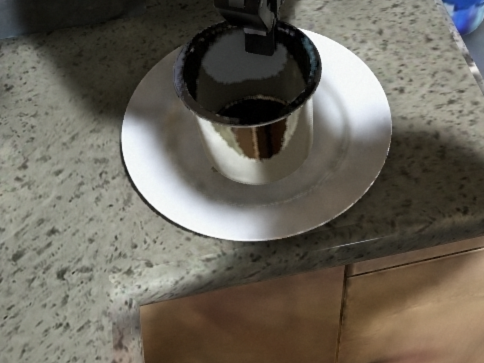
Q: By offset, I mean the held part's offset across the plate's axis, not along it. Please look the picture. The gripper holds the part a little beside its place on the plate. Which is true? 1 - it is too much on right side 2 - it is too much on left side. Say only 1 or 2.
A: 1
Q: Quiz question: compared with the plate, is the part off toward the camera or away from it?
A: Toward it
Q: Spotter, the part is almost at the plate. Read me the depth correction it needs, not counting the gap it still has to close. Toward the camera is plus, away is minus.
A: -33.3 mm
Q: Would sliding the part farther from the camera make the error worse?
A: No
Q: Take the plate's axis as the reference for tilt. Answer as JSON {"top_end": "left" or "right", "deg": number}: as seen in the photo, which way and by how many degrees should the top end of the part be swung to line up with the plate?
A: {"top_end": "right", "deg": 2}
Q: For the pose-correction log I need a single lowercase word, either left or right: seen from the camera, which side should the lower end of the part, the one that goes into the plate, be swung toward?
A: left
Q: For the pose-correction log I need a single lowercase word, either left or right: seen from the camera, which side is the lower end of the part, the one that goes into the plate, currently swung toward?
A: right
